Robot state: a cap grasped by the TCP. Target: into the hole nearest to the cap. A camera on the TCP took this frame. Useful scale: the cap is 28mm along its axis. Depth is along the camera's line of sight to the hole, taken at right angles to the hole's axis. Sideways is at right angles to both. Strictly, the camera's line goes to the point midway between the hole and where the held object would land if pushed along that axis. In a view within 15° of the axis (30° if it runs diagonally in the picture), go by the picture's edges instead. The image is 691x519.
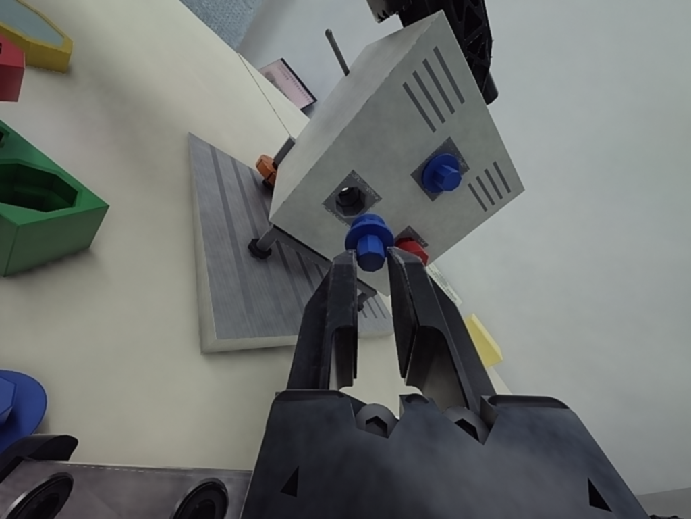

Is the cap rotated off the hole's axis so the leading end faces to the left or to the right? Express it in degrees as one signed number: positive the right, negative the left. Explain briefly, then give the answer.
Leading end at [367, 227]
20 mm back along its center line: [370, 250]
If it were straight, that would be at [378, 249]
The difference has a component of 8.6 px to the left
At about 2.25 px/mm, that's 8.6 / 2.25 = 3.8 mm
Its back end leans asin(3.8 / 20) = 11° that way, so its leading end points to the right
Answer: +11
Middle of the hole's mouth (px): [351, 202]
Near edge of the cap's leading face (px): [361, 213]
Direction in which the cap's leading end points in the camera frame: [0.02, -0.64, 0.77]
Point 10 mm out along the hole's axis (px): [354, 209]
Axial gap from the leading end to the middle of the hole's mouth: 32.0 mm
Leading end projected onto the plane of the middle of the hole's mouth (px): [354, 201]
